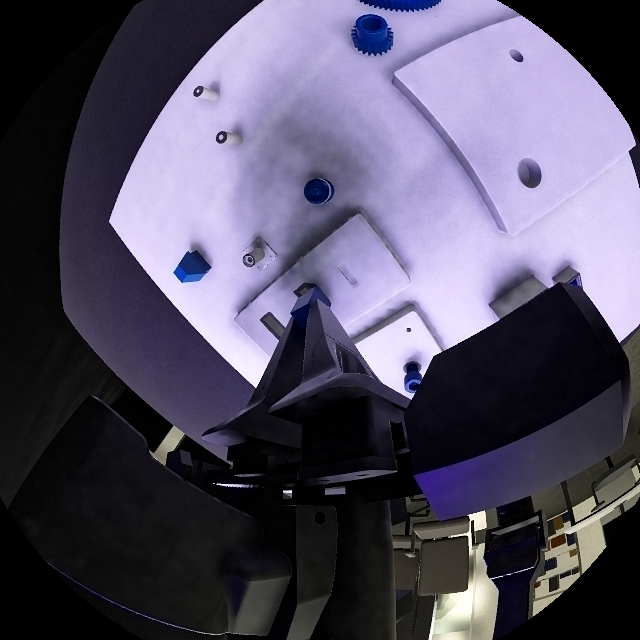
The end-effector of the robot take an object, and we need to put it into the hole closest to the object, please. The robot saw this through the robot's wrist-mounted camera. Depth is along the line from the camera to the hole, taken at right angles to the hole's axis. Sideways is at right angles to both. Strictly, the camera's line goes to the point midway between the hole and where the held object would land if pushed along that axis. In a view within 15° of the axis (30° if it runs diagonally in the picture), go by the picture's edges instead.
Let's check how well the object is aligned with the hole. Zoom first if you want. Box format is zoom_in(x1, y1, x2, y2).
zoom_in(250, 230, 350, 330)
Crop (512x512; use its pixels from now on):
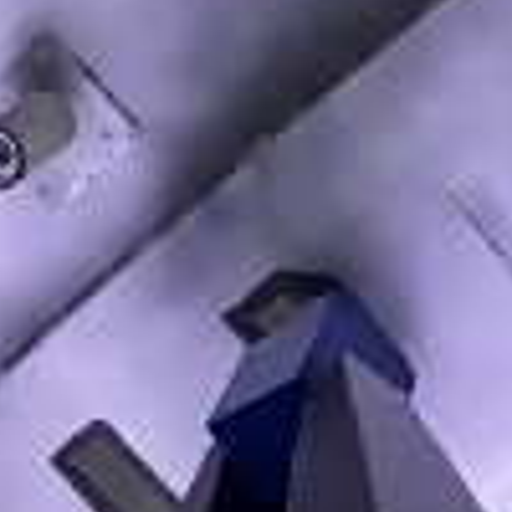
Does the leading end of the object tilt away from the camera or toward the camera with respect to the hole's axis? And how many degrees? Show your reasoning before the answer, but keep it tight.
If it were straight, the object would be seen about 28° from end-on
It's seen about 32° from end-on
Its back end leans 32 - 28 = 4° away from the camera, so its leading end points toward the camera
=> toward, 4°
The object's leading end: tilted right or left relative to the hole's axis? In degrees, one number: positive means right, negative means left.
-3
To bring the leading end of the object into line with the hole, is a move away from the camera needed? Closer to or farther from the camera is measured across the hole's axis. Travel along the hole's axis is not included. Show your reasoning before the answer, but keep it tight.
Leading end at (360, 350), hole at (325, 354)
Gap along the axis ≈ 2.9 mm
Pushed straight in, it lands at (366, 340)
Its miss has a component of 31.2 px toward the camera
Scale that way ≈ 7.28 px/mm
Offset = 31.2 / 7.28 = 4.3 mm
=> yes
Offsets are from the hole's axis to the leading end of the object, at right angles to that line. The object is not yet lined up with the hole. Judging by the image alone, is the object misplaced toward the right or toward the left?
Toward the right
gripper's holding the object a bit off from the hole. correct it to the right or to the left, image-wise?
to the left
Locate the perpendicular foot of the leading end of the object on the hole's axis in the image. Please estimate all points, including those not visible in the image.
(319, 364)
